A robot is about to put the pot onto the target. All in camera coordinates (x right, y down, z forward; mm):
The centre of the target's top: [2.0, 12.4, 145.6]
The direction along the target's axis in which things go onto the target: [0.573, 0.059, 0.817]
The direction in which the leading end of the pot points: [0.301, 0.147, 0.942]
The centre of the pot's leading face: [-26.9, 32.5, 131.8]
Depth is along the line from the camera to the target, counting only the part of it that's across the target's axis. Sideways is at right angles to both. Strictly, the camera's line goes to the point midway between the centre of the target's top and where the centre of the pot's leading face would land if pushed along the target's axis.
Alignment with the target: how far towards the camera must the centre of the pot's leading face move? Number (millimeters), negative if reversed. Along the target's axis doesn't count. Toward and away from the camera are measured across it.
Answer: 19.3

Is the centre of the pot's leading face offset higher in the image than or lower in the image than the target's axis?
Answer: lower

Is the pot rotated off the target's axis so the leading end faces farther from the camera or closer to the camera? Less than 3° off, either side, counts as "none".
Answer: farther

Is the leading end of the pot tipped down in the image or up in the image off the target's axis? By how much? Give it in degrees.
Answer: down, 2.2°
